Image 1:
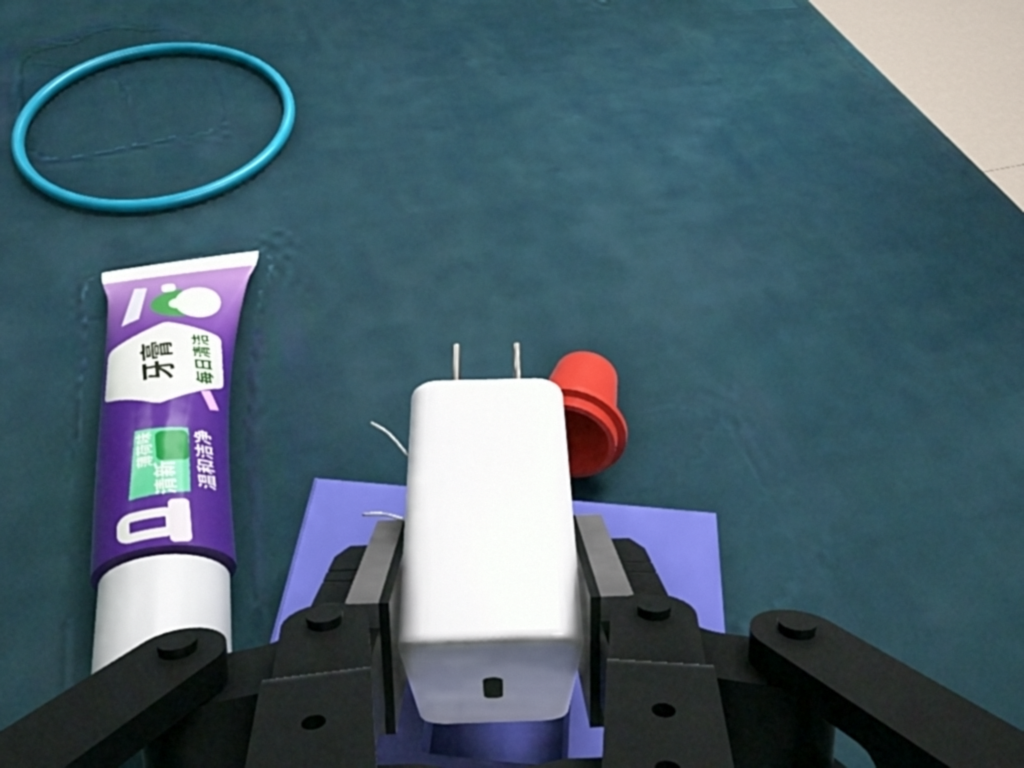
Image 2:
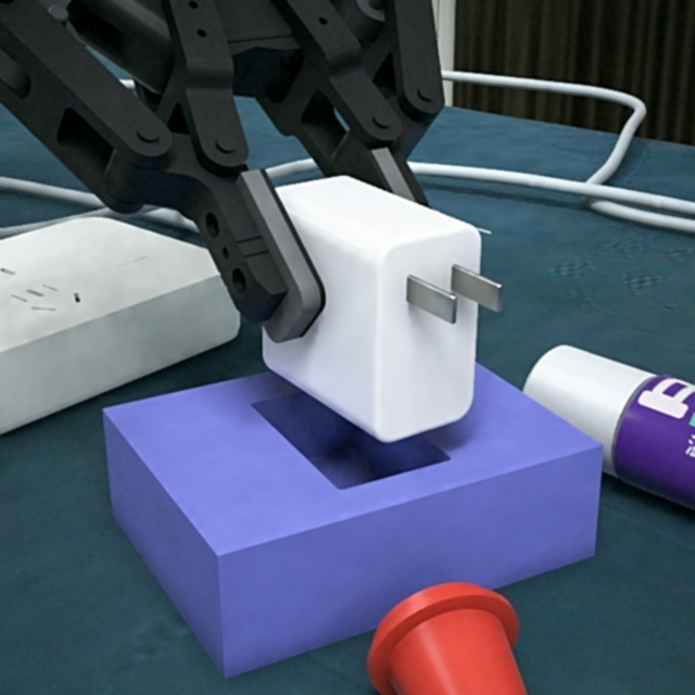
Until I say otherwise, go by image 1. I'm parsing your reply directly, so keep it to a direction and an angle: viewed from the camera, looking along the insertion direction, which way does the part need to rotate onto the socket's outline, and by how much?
clockwise 7°
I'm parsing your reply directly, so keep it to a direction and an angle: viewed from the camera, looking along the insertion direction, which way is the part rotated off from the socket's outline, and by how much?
counterclockwise 7°
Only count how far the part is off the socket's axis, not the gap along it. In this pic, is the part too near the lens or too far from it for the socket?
Too far
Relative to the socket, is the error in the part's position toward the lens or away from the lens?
Away from the lens
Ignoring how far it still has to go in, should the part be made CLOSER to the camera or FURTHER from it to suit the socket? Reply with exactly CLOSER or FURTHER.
CLOSER
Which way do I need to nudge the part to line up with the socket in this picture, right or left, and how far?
Right, 3.0 mm
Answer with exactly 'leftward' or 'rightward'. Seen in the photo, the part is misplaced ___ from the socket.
leftward
